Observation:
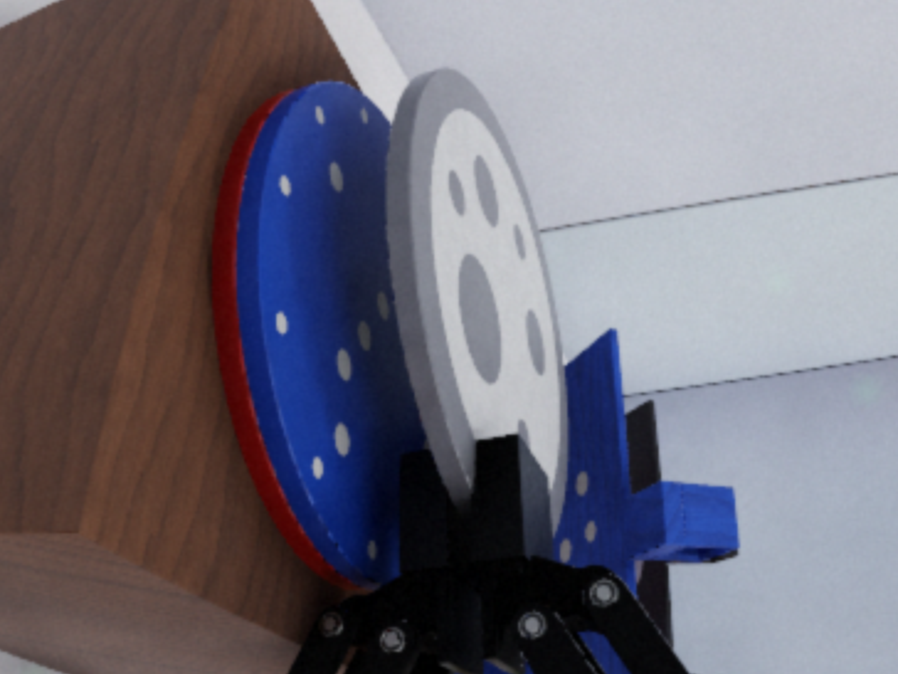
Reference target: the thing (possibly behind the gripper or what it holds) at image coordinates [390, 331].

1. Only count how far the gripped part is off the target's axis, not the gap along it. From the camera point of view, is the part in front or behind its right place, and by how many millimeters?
Behind, 11.3 mm
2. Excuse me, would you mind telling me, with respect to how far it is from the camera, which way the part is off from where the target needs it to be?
Too far from the camera
